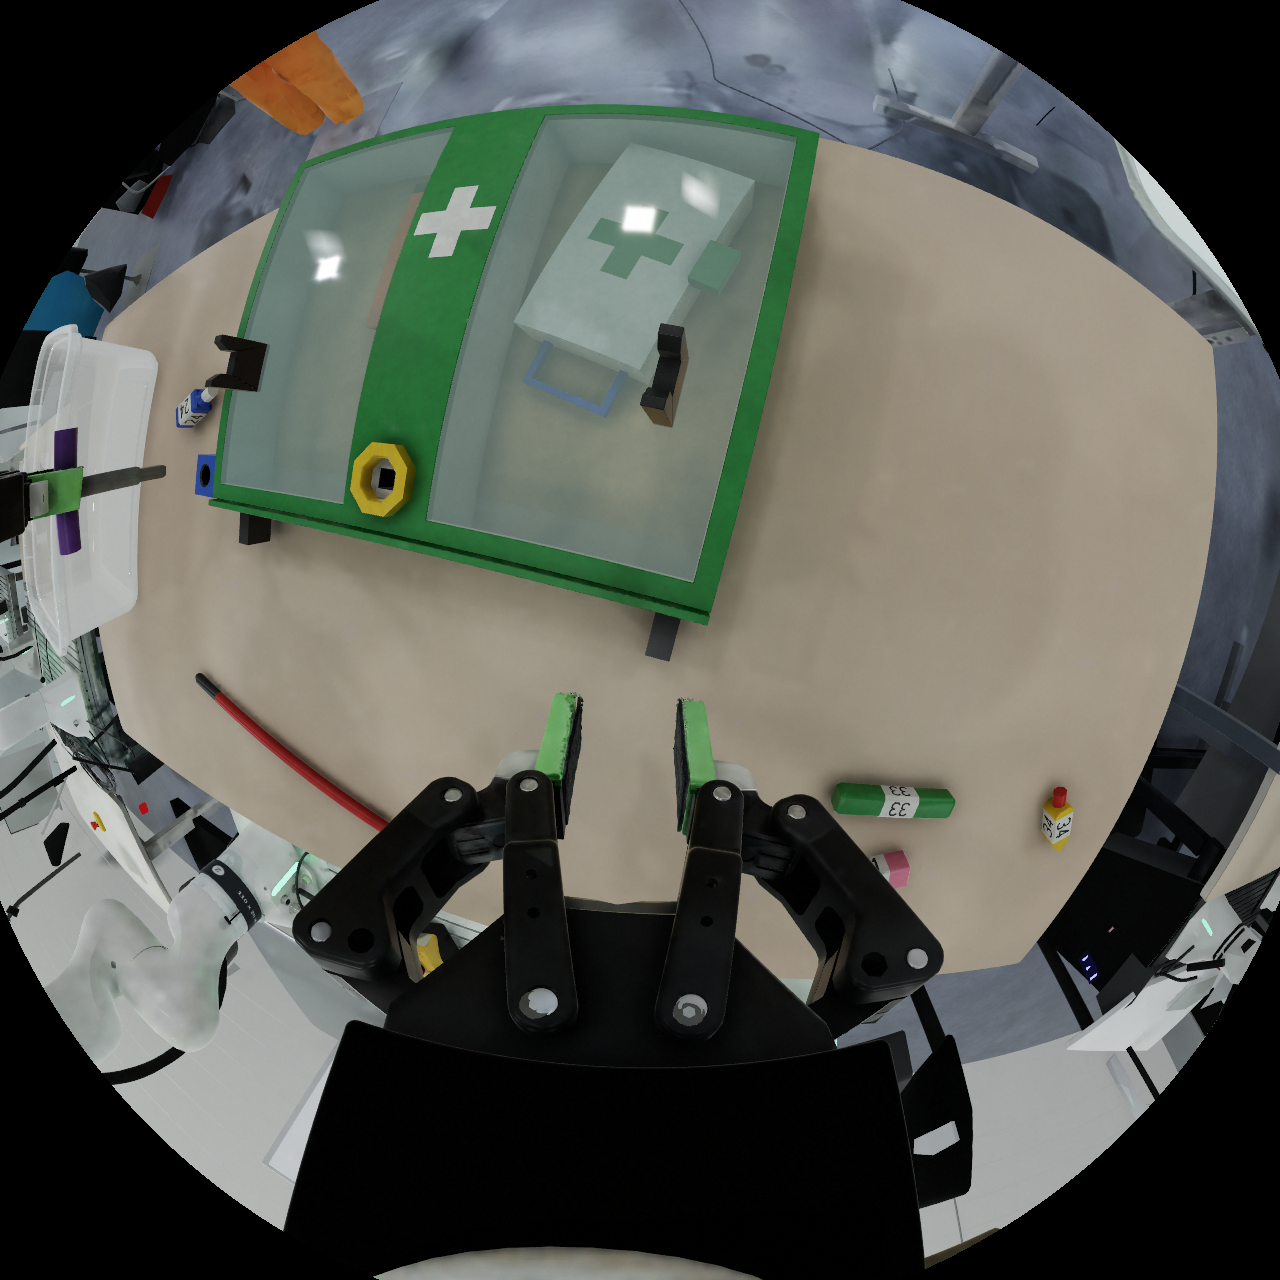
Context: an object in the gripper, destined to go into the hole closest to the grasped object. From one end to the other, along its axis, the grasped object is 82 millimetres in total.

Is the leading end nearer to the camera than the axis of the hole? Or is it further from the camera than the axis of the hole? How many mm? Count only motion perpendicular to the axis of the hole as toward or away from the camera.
0 mm
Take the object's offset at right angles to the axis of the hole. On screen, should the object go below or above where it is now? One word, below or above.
below
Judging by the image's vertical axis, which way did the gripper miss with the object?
Up
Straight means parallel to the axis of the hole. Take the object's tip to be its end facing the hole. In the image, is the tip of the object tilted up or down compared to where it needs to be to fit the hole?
up
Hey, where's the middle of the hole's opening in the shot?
[204, 475]
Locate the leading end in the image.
[164, 470]
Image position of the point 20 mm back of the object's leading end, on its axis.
[139, 475]
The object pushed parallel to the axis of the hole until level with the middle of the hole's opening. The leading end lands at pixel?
[205, 467]
